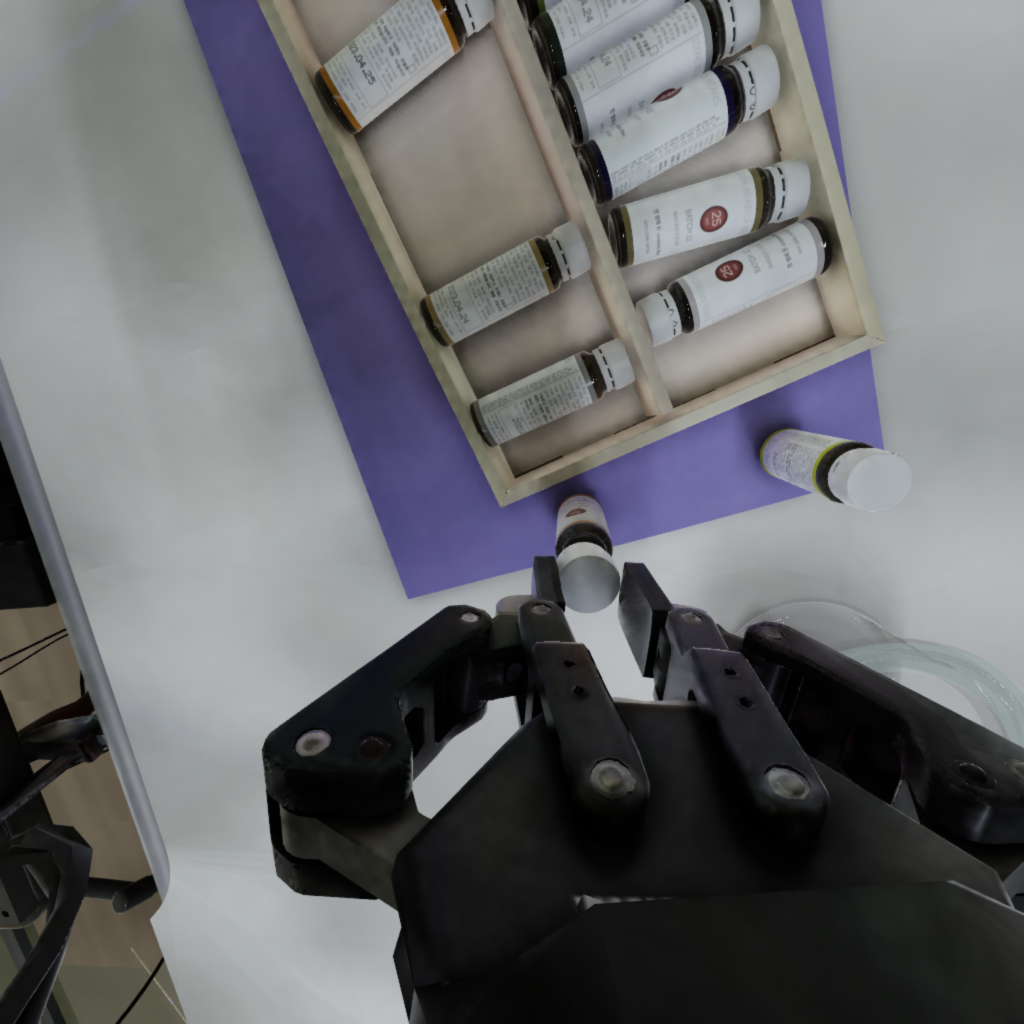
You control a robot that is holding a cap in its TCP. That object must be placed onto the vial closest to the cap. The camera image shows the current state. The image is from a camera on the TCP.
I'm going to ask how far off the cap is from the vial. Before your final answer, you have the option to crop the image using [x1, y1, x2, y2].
[530, 480, 660, 610]
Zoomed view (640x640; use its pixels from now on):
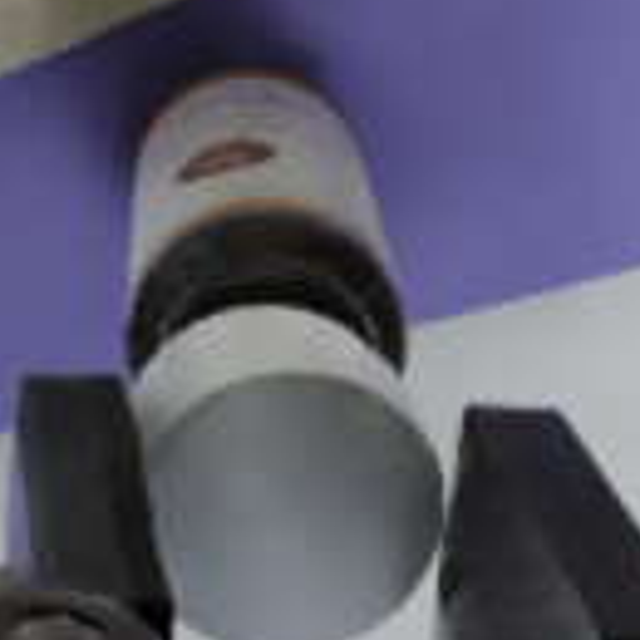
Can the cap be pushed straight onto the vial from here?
No. Tilt the cap's rear end 6° to the left and 3° toward the viewer, pivoting on its leading end. Move the cap 1 mm to the right and 4 mm away from the viewer. Then push it straight on.
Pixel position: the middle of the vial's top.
(269, 384)
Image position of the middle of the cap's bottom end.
(261, 438)
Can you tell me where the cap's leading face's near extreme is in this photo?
(249, 305)
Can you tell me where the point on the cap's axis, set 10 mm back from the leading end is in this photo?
(280, 495)
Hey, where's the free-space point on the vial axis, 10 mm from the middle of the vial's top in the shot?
(274, 428)
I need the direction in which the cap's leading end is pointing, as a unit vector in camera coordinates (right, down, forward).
[0.01, -0.28, 0.96]
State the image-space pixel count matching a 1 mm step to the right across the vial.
12.4
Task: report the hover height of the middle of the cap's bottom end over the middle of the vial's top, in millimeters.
22 mm
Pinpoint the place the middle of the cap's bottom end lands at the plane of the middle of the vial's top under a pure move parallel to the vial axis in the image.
(252, 341)
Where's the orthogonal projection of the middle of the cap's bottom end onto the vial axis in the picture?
(280, 486)
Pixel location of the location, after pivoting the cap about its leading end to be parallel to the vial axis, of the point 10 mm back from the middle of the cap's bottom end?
(266, 491)
